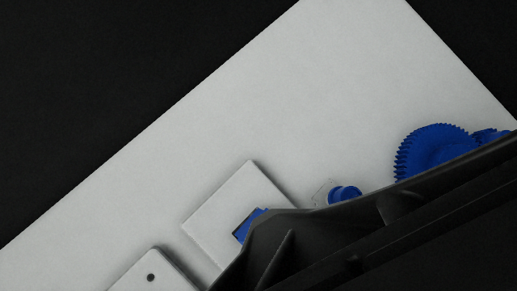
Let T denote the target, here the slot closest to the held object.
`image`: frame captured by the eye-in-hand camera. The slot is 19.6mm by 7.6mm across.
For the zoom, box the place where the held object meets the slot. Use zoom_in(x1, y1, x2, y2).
zoom_in(200, 160, 300, 260)
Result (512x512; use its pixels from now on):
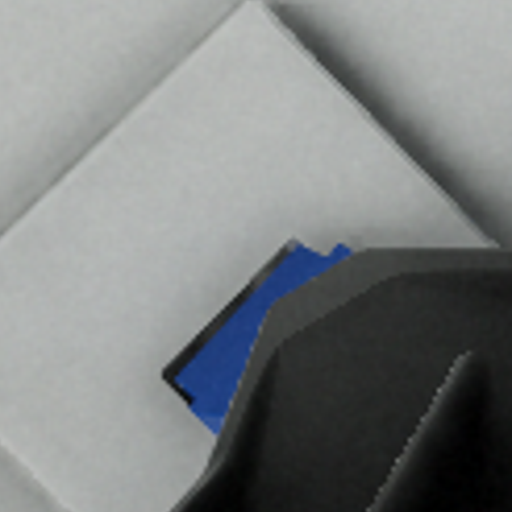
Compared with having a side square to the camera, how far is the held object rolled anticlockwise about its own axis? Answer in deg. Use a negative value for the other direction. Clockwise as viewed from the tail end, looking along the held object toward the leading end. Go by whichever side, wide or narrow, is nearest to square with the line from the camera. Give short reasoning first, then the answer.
Across its leading end, its midline runs from (195, 400) to (319, 264)
Square to the camera, that would run from (208, 410) to (308, 254)
So it's rolled about 11° clockwise
Final answer: -11
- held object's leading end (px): (258, 331)
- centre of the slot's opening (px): (253, 330)
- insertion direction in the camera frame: [-0.21, 0.17, 0.96]
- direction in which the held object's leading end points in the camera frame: [-0.39, -0.03, 0.92]
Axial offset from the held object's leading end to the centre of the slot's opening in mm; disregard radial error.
Hard to tell from nearly end-on: about 0 to 15 mm. A side view would settle it.
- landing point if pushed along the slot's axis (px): (251, 328)
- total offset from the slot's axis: 0.3 mm
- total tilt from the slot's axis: 16°
